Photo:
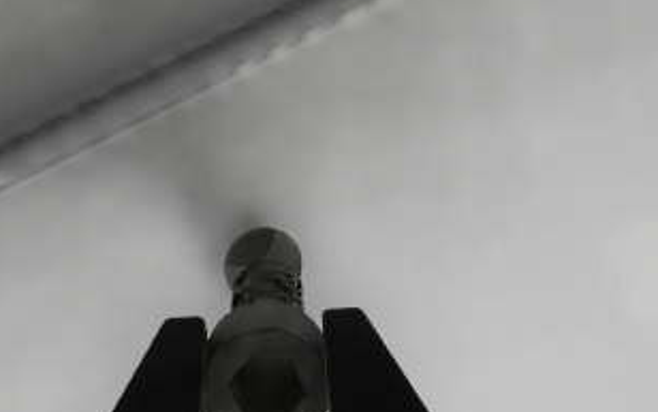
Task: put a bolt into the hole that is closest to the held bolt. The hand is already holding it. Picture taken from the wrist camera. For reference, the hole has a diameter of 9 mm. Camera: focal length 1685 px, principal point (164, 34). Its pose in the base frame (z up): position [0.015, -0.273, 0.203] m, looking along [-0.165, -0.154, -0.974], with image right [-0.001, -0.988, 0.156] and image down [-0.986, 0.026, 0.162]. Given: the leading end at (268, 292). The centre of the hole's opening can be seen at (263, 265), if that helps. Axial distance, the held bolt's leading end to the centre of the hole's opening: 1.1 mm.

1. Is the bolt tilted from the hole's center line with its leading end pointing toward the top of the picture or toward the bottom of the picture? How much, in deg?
Up, 1 degree
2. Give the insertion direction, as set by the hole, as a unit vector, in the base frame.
[0.00, 0.00, -1.00]
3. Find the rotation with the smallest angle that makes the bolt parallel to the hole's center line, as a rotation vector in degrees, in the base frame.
[13, 1, 0]
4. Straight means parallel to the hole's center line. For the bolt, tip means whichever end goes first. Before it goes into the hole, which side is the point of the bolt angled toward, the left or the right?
It's angled toward the right.
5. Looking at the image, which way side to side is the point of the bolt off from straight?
Right
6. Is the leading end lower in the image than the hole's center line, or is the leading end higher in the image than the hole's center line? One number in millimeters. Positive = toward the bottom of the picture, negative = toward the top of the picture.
2.9
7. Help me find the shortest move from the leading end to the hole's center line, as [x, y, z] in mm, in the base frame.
[2.9, 0.4, 0.0]
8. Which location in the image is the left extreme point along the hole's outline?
(224, 267)
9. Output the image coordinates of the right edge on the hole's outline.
(301, 264)
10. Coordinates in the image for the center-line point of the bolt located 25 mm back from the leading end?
(267, 376)
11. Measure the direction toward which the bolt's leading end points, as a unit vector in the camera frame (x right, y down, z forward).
[0.06, -0.18, 0.98]
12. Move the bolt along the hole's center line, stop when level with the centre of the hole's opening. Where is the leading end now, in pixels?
(266, 289)
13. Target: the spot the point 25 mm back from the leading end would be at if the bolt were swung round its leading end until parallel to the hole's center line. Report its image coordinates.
(321, 370)
